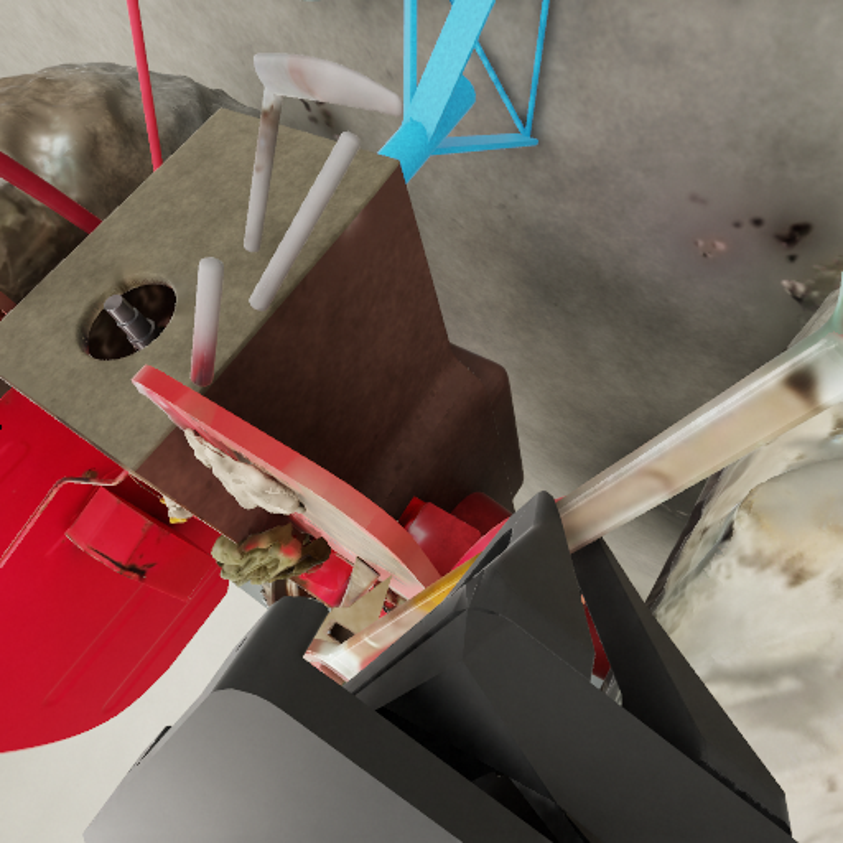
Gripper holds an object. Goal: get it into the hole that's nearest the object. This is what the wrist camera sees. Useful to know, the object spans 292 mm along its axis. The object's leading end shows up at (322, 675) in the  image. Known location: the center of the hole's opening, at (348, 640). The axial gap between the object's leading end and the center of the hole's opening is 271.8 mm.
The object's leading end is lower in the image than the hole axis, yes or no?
yes

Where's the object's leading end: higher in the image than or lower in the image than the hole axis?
lower

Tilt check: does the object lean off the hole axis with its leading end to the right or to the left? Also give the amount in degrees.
left, 22.7°

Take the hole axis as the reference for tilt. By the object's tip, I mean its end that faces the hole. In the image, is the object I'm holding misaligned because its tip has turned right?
No

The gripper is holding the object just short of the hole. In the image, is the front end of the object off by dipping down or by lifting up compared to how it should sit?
down

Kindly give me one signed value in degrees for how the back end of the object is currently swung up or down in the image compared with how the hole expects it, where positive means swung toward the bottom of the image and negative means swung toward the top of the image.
-14.4°
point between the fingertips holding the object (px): (555, 524)
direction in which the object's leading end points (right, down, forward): [-0.45, 0.50, 0.74]
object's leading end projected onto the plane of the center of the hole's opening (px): (346, 652)
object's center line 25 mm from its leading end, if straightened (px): (318, 680)
